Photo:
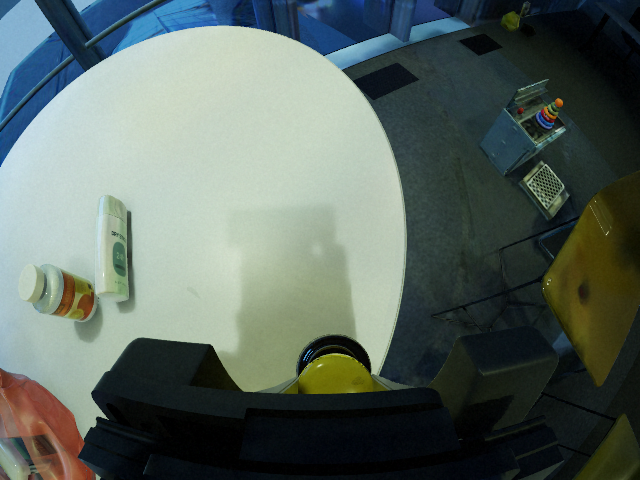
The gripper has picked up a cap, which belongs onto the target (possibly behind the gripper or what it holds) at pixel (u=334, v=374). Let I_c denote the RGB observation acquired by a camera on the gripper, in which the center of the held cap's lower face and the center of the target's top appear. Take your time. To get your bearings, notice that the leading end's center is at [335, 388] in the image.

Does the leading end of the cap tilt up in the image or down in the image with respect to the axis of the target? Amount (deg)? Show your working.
Leading end at [335, 388]
10 mm back along its center line: [335, 392]
If it were straight, that would be at [335, 391]
The difference has a component of 1.3 px down in the image
At about 1.85 px/mm, that's 1.3 / 1.85 = 0.7 mm
Its tail end leans asin(0.7 / 10) = 4° that way, so its leading end points up in the image
So: up, 4°
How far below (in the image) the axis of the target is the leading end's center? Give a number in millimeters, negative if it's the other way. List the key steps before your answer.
Leading end at [335, 388], target at [334, 374]
Gap along the axis ≈ 7.9 mm
Pushed straight on, it lands at [335, 386]
Its miss has a component of 12.0 px down in the image
Scale that way ≈ 1.67 px/mm
Offset = 12.0 / 1.67 = 7.2 mm
So: 7.2
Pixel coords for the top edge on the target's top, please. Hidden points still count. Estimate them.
[333, 347]
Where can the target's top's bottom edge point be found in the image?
[334, 400]
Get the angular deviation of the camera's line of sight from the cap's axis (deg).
13°
